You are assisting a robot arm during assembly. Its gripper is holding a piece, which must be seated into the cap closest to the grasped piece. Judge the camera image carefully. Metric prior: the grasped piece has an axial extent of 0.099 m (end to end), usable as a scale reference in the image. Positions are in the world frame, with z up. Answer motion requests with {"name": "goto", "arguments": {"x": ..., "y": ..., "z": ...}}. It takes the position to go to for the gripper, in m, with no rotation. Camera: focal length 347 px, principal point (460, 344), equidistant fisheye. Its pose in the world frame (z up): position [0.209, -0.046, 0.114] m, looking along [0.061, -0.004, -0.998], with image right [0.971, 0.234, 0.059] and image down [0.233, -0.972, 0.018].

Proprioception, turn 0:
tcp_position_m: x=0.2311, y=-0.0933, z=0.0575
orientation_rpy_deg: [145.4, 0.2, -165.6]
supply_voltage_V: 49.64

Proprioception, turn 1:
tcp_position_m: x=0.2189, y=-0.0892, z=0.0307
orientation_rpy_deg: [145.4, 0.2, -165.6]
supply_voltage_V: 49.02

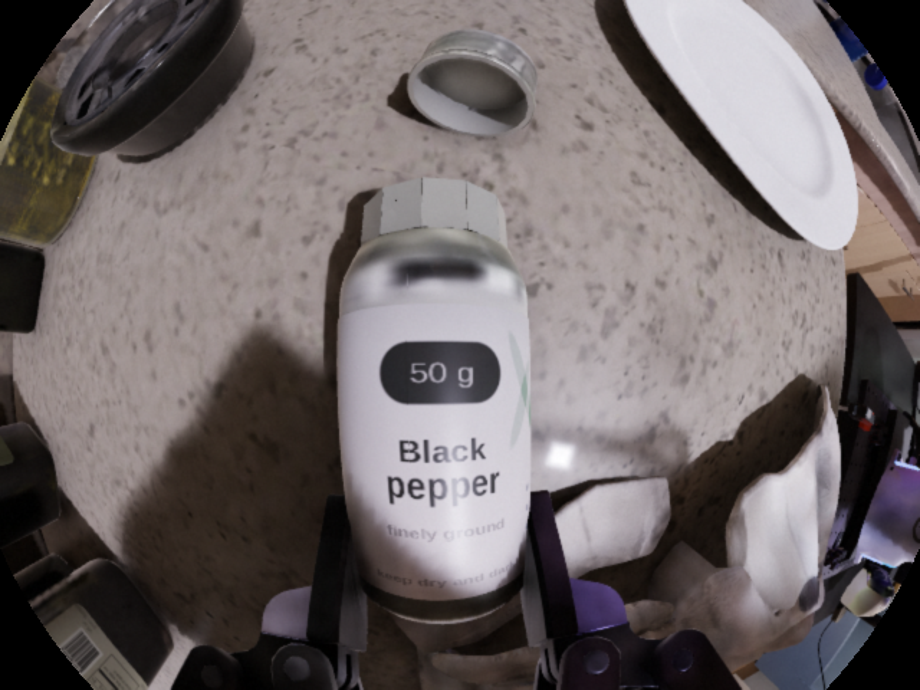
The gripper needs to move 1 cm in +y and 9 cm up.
{"name": "goto", "arguments": {"x": 0.2189, "y": -0.0792, "z": 0.1207}}
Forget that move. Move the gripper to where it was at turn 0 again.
{"name": "goto", "arguments": {"x": 0.2311, "y": -0.0933, "z": 0.0575}}
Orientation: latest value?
[145.4, 0.2, -165.6]
